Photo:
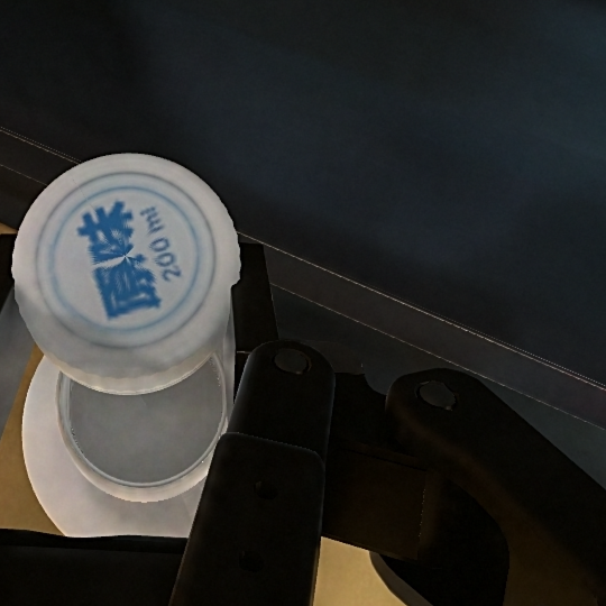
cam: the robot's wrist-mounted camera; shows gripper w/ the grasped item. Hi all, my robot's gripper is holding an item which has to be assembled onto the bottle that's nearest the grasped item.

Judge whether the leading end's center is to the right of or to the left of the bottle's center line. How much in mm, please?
2.5 mm left
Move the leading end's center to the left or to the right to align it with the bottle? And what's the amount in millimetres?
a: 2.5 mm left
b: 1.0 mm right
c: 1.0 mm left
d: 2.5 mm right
d
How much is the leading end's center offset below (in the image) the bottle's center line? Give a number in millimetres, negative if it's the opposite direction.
-18.2
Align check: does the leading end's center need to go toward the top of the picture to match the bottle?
no
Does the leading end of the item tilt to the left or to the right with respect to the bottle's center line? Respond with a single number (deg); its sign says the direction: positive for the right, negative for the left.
0.5
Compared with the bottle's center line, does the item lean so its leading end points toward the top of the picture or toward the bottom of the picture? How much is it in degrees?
0.1° up
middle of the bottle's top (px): (144, 393)
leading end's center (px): (130, 282)
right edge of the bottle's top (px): (233, 393)
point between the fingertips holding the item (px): (131, 283)
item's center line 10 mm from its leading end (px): (127, 267)
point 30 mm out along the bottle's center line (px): (138, 363)
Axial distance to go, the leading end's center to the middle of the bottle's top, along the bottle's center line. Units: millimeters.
Unclear from nearly end-on: probably 0 to 15 mm. A side view would help.
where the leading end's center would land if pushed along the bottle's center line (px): (133, 296)
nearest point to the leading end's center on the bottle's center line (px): (142, 384)
